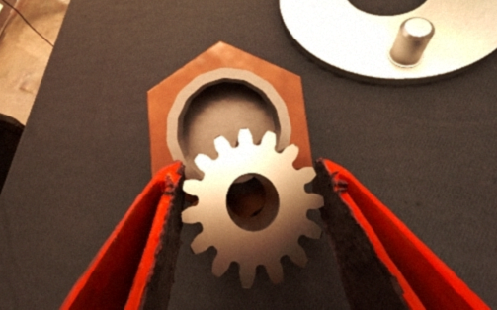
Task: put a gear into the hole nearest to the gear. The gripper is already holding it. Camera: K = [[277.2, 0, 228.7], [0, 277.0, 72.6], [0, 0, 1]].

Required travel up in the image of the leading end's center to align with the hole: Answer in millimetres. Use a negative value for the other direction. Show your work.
Leading end at [246, 195], hole at [228, 129]
Gap along the axis ≈ 7.0 mm
Pushed straight in, it lands at [244, 190]
Its miss has a component of 61.0 px down in the image
Scale that way ≈ 2.53 px/mm
Offset = 61.0 / 2.53 = 24.1 mm
Final answer: 24.1

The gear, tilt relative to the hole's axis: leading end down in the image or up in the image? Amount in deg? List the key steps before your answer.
Leading end at [246, 195]
20 mm back along its center line: [250, 199]
If it were straight, that would be at [250, 215]
The difference has a component of 15.3 px up in the image
At about 3.44 px/mm, that's 15.3 / 3.44 = 4.4 mm
Its back end leans asin(4.4 / 20) = 13° that way, so its leading end points down in the image
Final answer: Down, 13°

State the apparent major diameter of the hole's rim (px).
105 px

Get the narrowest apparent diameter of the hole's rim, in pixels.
103 px

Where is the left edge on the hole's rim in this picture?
[176, 129]

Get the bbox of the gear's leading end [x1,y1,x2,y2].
[190, 138, 302, 261]

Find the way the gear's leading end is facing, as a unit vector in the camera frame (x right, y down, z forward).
[-0.02, 0.35, 0.94]

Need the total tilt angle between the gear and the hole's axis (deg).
13°
